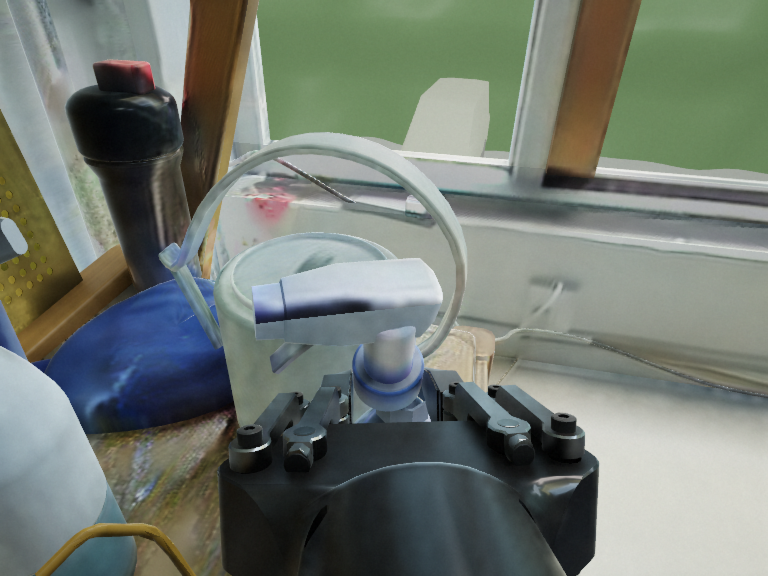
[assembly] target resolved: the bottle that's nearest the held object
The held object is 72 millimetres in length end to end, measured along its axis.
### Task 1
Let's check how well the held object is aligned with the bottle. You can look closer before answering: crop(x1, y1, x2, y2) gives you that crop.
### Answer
crop(270, 170, 580, 480)
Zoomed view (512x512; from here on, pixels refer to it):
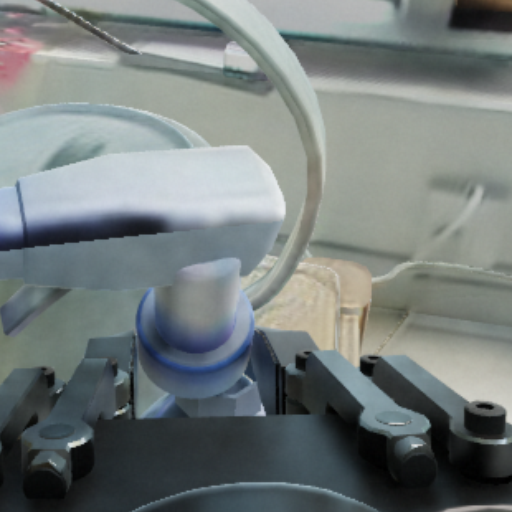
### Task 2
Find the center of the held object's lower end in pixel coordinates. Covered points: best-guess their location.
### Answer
(193,345)
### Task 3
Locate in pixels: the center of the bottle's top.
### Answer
(220,364)
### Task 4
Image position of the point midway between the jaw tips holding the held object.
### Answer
(192,335)
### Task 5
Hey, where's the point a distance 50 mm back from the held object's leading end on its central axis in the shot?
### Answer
(199,242)
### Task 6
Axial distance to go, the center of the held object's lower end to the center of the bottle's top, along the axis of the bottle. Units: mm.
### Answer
7 mm
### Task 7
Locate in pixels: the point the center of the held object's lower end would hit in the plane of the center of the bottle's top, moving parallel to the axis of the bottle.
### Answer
(193,362)
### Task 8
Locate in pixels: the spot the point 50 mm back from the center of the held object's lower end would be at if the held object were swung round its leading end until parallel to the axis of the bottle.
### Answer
(198,199)
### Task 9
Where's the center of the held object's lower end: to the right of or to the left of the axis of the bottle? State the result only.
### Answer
Left
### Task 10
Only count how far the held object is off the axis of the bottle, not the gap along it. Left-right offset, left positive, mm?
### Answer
8 mm
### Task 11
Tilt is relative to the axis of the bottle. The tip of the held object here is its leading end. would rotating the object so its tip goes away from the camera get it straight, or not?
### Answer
no
